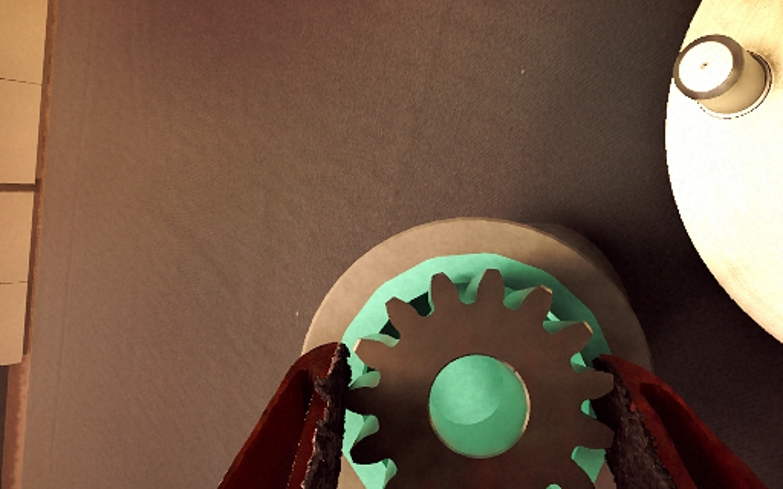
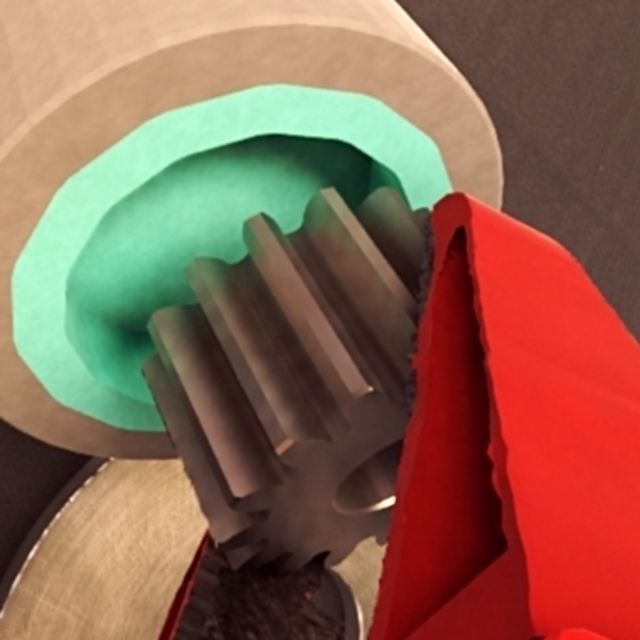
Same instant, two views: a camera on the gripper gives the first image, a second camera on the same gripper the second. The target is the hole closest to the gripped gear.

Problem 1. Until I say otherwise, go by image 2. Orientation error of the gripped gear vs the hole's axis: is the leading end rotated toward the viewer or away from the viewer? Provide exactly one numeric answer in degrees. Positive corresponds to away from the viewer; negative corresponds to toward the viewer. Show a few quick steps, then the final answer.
Leading end at (299, 314)
20 mm back along its center line: (372, 436)
If it were straight, that would be at (360, 436)
The difference has a component of 6.7 px away from the viewer
At about 4.3 px/mm, that's 6.7 / 4.3 = 1.6 mm
Its back end leans asin(1.6 / 20) = 5° that way, so its leading end points toward the viewer
Final answer: -5

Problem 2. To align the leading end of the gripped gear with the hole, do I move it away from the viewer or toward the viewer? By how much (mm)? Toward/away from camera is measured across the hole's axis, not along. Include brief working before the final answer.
Image 2: leading end at (299, 314), hole at (251, 289)
Image 1: leading end at (464, 384), hole at (473, 396)
Let g be the gap along the axis, d the offset away from image 2's camera, and s the offset to the right in image 2
s ≈ 4.3 mm
In image 2 it looks 5.5 mm out along the axis: 0.74 g + 0.67 d - 0.02 s = 5.5
In image 1 it looks -0.9 mm across the axis (right is positive): 0.9 d - 0.43 s = -0.9
Solving: g = 6.6 mm, d = 1.1 mm
Final answer: Toward, 1.1 mm
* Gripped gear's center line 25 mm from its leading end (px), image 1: (478, 404)
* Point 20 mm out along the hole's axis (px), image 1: (484, 424)
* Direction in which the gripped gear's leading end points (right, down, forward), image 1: [0.05, 0.13, 0.99]
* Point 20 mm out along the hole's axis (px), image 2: (303, 404)
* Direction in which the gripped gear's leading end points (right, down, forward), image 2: [-0.44, -0.72, 0.54]
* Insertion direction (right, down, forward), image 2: [-0.36, -0.71, 0.61]
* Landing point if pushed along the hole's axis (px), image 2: (282, 280)
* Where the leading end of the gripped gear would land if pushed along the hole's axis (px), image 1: (462, 377)

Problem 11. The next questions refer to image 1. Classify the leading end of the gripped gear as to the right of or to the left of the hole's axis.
Left

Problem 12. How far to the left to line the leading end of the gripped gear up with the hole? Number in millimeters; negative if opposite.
-2.3
